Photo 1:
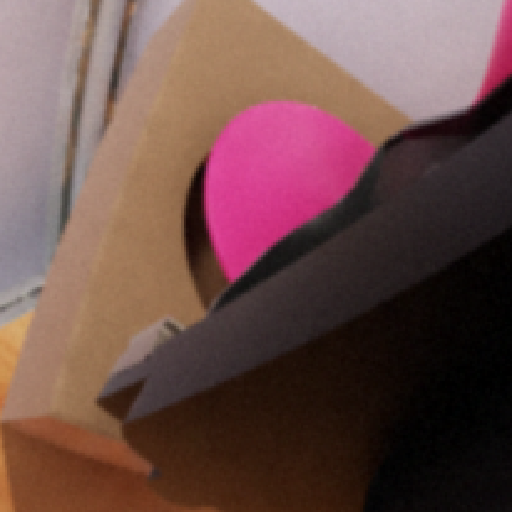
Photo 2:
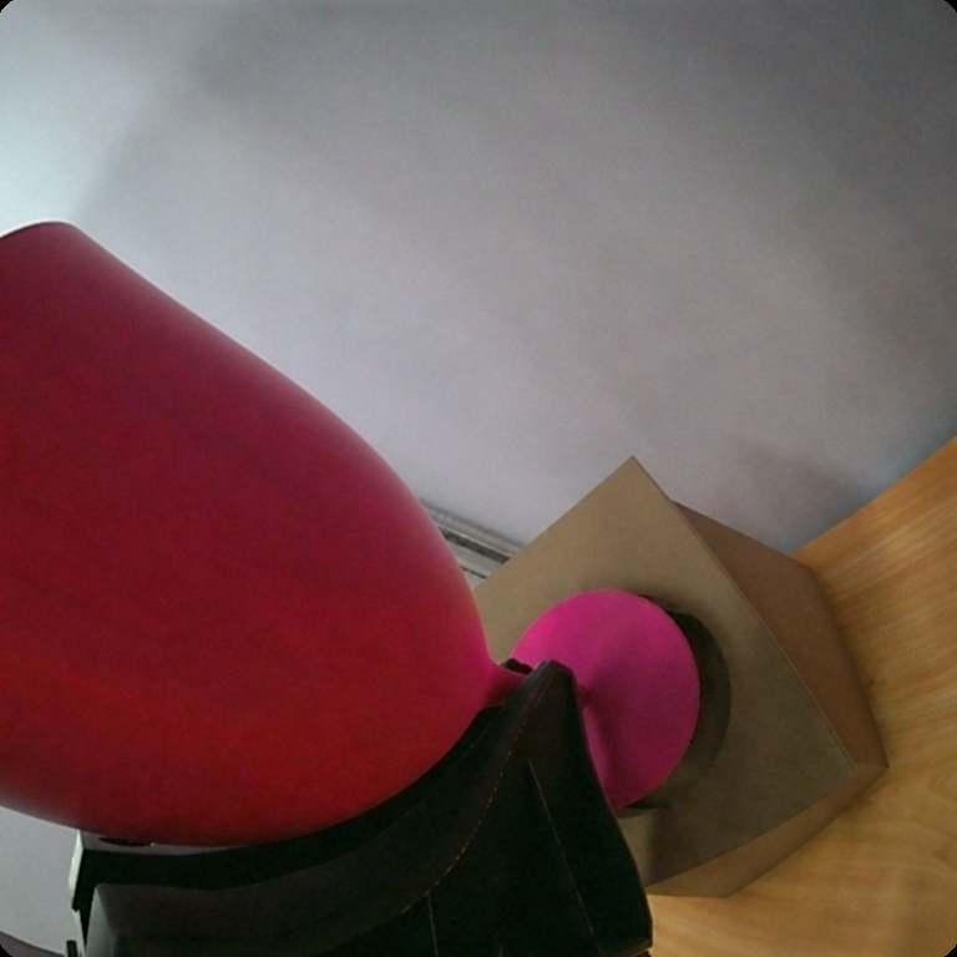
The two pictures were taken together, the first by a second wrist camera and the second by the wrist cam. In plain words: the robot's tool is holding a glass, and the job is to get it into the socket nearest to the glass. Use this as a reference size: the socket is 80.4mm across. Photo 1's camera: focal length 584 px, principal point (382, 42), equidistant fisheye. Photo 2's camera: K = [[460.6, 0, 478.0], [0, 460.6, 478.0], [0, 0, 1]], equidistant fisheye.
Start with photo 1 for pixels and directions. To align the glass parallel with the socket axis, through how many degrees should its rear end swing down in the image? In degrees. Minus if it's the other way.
1
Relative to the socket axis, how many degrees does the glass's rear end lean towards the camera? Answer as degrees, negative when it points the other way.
1
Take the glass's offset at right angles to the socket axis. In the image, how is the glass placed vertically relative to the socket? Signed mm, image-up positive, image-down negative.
+5.0 mm
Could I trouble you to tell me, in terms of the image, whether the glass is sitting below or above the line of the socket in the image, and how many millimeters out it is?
Above, 5.0 mm
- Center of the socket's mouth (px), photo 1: (312, 256)
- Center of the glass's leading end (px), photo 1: (328, 227)
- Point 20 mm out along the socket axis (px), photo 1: (363, 230)
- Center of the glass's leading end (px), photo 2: (589, 700)
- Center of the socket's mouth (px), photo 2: (616, 705)
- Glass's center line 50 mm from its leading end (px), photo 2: (488, 684)
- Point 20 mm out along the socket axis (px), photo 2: (588, 700)
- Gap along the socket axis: 10.4 mm
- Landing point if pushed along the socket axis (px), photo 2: (603, 702)
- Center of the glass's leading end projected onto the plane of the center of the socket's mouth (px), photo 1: (303, 241)
